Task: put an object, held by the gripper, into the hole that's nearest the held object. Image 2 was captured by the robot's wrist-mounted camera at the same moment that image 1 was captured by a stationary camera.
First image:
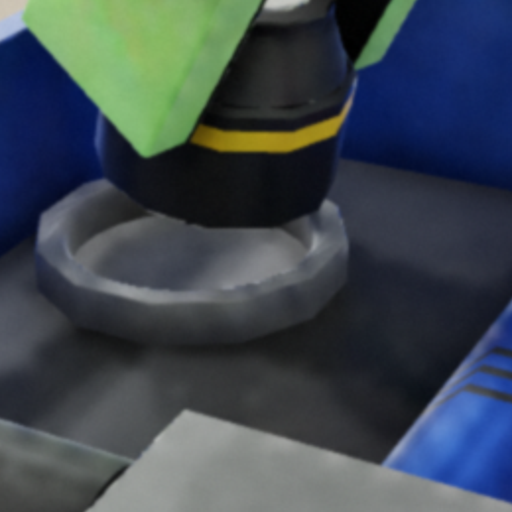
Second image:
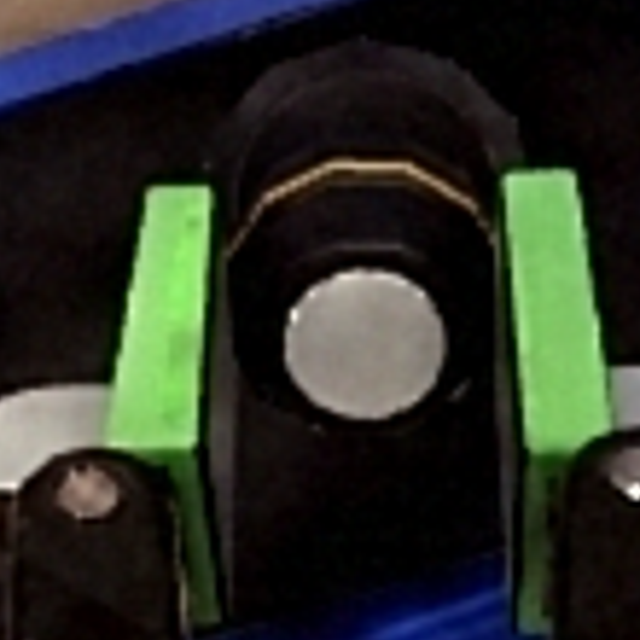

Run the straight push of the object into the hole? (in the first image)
Not yet. Swing the object's tail end 9 deg to the left and 8 deg away from the viewer, pivoting on its leading end. Shift the object 3.0 mm to the left and 3.1 mm away from the viewer. Then guide it straight in.

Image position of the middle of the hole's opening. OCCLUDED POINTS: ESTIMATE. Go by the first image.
(190, 226)

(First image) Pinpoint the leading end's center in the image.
(213, 166)

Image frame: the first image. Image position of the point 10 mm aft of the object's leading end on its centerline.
(226, 94)

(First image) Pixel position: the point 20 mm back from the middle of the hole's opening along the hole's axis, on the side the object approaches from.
(187, 76)

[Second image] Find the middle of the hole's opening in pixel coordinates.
(367, 208)

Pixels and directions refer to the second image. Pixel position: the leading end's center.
(365, 257)

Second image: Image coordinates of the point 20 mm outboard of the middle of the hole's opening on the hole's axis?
(363, 230)

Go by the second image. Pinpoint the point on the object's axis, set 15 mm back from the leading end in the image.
(365, 308)

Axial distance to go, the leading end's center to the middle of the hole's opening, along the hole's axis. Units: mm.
9.6 mm

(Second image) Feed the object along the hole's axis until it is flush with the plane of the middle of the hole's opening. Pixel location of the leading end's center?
(367, 246)

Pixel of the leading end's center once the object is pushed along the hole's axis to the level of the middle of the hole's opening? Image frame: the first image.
(214, 237)

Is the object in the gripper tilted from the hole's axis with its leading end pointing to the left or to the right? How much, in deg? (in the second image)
1 deg left

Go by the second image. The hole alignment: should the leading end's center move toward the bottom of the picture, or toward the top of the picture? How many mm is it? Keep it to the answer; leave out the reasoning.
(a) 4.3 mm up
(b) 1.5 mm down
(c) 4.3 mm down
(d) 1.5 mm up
a

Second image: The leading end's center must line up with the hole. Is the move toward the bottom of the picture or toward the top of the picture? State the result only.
up
